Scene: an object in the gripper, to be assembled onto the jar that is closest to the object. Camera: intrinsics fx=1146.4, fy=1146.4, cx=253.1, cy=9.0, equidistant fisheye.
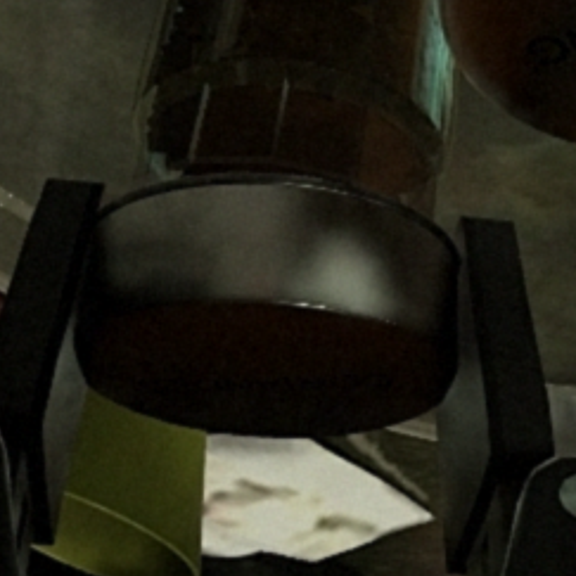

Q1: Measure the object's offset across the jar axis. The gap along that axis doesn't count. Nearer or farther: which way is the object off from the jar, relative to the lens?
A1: Nearer

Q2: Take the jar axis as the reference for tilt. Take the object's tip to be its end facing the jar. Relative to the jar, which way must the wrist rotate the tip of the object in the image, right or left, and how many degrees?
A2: Right, 4.5 degrees

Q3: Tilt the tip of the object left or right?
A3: Right

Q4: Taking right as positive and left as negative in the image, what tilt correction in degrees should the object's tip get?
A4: 4.5°
